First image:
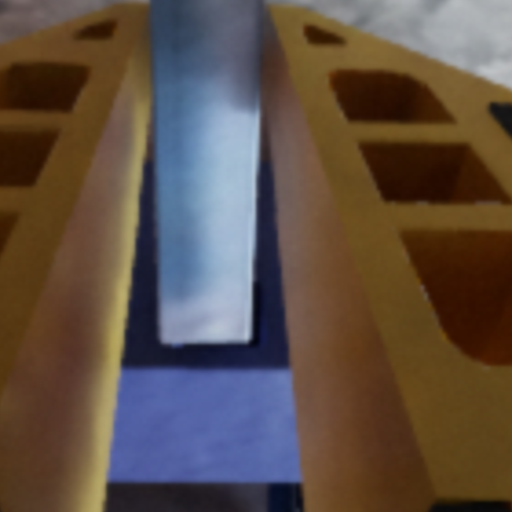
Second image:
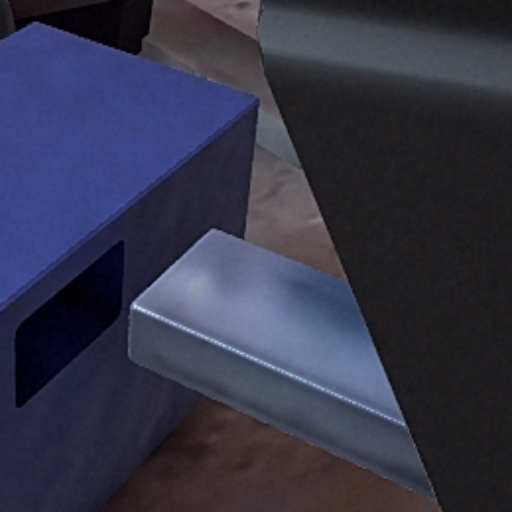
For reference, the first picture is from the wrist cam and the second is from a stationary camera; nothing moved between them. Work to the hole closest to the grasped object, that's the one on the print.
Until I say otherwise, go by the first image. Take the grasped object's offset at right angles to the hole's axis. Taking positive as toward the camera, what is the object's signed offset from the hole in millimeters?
+7.9 mm
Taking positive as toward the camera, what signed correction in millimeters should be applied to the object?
-7.9 mm
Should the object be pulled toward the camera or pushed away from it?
pushed
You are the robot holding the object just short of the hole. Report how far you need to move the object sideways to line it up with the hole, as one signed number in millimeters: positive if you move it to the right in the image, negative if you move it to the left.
+2.1 mm
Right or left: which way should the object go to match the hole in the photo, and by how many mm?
Right, 2.1 mm
